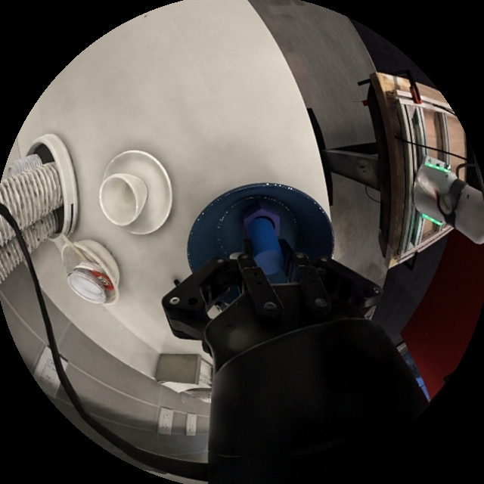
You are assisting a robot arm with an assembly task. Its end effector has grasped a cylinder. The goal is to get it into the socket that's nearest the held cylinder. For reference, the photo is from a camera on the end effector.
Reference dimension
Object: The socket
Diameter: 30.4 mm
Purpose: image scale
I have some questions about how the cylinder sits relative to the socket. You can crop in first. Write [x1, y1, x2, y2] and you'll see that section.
[210, 190, 310, 290]
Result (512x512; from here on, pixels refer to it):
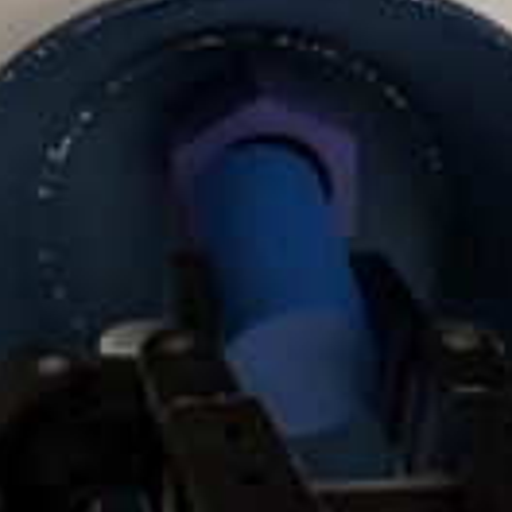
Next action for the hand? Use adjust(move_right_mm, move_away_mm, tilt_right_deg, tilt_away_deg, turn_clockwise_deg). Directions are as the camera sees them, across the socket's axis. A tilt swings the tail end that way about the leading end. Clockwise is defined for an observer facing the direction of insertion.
adjust(2.5, 0.3, 1, -4, 0)
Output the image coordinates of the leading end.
(256, 201)
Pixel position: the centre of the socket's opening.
(266, 195)
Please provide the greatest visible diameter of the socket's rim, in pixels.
133 px
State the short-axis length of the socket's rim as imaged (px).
118 px
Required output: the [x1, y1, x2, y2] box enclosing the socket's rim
[200, 133, 331, 253]
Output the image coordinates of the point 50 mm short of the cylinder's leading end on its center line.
(288, 343)
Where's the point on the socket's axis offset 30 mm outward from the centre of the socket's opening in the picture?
(285, 260)
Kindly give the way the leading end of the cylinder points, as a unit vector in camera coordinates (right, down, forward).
[-0.03, -0.57, 0.82]
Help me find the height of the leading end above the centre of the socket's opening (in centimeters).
0.24 cm
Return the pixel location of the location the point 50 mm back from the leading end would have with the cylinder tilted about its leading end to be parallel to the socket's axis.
(289, 325)
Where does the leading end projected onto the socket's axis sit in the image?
(267, 199)
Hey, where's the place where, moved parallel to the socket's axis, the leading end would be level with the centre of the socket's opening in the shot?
(255, 197)
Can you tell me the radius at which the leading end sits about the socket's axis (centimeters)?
0.25 cm
